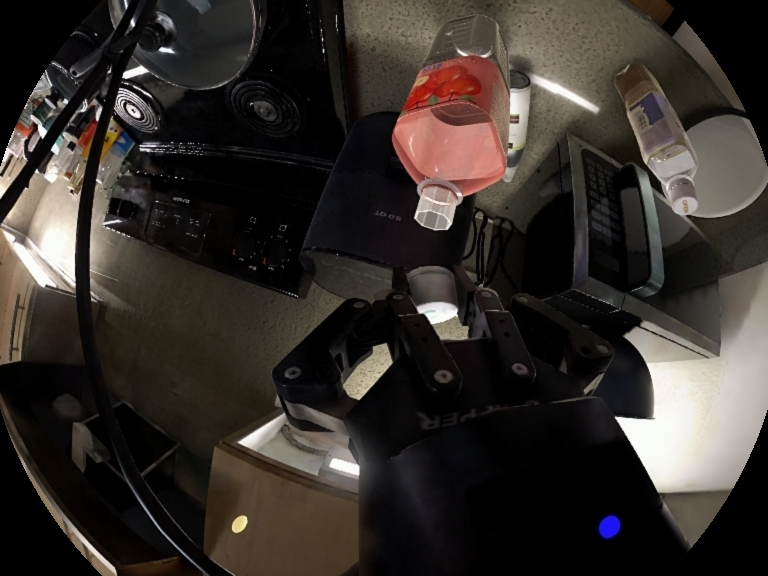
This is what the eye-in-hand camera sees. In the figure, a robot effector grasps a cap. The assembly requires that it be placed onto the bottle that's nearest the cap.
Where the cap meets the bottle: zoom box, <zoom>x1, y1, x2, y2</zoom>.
<zoom>330, 170, 500, 340</zoom>
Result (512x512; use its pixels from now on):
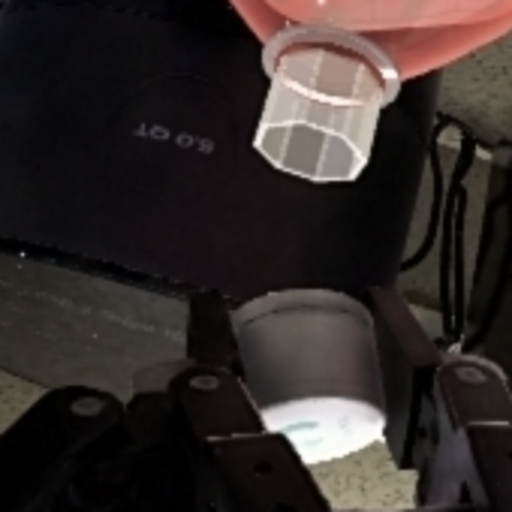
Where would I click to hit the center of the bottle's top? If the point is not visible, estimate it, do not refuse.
(309, 152)
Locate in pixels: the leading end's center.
(296, 331)
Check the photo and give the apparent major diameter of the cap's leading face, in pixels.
153 px
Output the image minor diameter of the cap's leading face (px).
81 px
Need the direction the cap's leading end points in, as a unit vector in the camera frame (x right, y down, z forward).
[-0.04, -0.86, 0.51]
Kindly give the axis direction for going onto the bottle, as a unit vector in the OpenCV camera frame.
[0.28, -0.93, 0.22]
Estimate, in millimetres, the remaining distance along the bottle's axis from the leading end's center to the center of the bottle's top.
41.1 mm
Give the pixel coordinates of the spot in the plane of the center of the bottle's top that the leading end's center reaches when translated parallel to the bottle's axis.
(339, 158)
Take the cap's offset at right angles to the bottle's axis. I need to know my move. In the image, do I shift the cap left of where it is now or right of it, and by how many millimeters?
Left of it, 6.8 mm
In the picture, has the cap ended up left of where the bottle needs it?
No
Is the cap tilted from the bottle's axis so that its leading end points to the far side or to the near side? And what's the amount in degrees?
far side, 17°
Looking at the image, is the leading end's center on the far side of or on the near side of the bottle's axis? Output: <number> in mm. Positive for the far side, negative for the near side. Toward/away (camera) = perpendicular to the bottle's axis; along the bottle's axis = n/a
-1.0
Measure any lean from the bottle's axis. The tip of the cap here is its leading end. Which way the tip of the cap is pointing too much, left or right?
It points too much to the left.
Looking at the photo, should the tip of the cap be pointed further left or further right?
It should be pointed further right.
